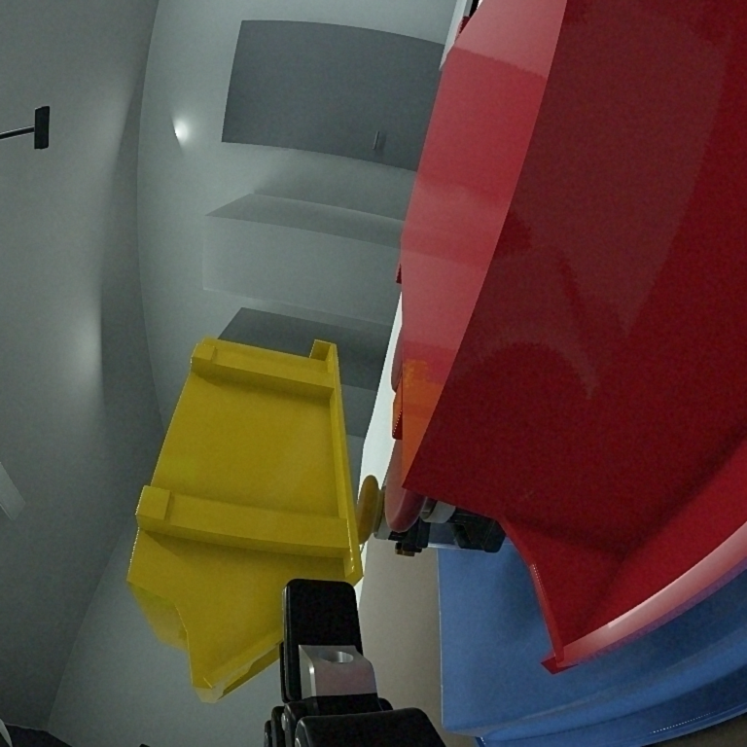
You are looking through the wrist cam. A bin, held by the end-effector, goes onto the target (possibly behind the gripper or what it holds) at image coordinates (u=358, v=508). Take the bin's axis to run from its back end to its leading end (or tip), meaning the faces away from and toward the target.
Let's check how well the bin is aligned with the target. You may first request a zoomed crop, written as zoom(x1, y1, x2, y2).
zoom(110, 310, 510, 710)
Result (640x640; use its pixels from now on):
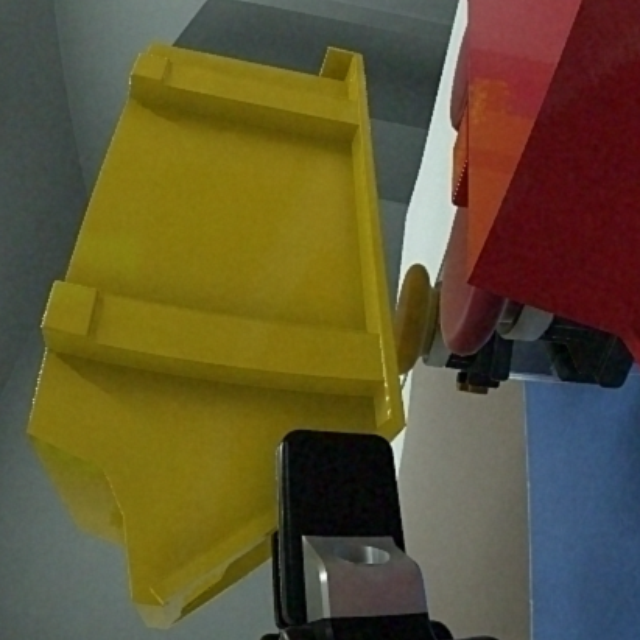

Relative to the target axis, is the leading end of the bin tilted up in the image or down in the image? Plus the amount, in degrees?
4 degrees up

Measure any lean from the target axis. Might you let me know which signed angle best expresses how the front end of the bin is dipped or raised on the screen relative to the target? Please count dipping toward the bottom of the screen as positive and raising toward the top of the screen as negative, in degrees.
-4°

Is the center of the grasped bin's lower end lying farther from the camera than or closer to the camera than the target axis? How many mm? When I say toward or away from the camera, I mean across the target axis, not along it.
Hard to tell from this view: probably between 17.0 mm closer and 5.0 mm farther. A closer look or another angle would help.

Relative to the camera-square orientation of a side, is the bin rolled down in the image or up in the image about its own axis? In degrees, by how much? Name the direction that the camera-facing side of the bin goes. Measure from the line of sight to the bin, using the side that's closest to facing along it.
35 degrees up

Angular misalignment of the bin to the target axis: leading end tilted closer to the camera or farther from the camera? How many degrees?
13 degrees farther

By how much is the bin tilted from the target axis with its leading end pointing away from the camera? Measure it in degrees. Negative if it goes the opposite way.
13

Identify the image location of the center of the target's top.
(397, 317)

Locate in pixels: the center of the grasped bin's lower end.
(329, 299)

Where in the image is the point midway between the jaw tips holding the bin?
(329, 451)

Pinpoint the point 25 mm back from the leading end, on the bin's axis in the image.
(257, 288)

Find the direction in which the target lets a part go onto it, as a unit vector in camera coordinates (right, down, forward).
[0.98, 0.20, 0.07]

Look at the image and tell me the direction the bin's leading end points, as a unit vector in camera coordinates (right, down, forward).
[0.93, 0.20, 0.31]

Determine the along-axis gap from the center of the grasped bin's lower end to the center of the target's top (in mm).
24.3

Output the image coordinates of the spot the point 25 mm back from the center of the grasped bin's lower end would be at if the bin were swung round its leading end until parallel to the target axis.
(258, 283)

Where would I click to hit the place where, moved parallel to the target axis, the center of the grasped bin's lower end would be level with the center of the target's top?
(399, 312)
